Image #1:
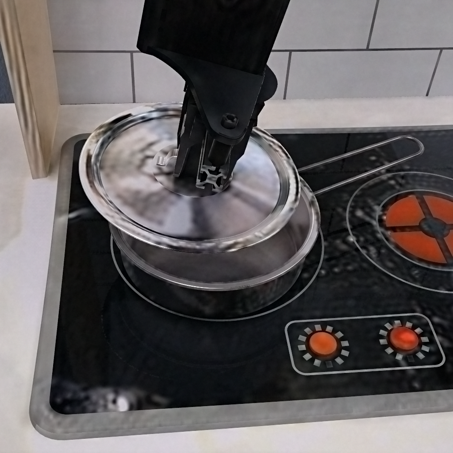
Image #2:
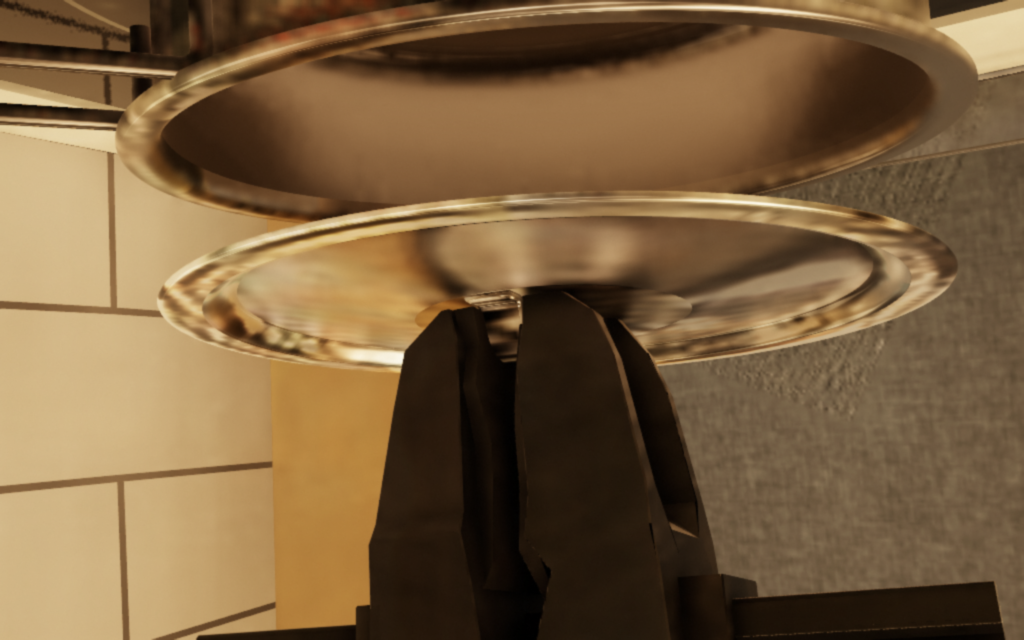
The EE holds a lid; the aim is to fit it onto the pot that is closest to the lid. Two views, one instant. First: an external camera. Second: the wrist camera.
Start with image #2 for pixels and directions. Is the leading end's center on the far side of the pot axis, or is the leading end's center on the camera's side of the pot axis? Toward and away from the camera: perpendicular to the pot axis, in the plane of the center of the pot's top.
far side

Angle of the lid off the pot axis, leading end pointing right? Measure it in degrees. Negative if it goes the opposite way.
1

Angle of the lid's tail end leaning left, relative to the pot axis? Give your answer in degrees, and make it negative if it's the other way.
1

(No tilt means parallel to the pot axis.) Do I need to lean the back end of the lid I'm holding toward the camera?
No.

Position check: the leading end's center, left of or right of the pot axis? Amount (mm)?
0.1 mm right
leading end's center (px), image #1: (191, 174)
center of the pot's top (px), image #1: (214, 207)
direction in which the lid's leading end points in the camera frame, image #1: [-0.17, 0.68, 0.71]
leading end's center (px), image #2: (552, 294)
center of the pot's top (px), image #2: (542, 160)
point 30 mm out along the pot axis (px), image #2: (558, 404)
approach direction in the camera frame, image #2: [-0.06, -0.99, 0.08]
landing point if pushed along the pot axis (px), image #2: (545, 181)
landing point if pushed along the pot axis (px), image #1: (191, 199)

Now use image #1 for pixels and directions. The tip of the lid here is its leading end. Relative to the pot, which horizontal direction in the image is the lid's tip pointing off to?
Left

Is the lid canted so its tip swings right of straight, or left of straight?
Left

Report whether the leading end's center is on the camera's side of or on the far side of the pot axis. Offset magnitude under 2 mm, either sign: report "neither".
far side
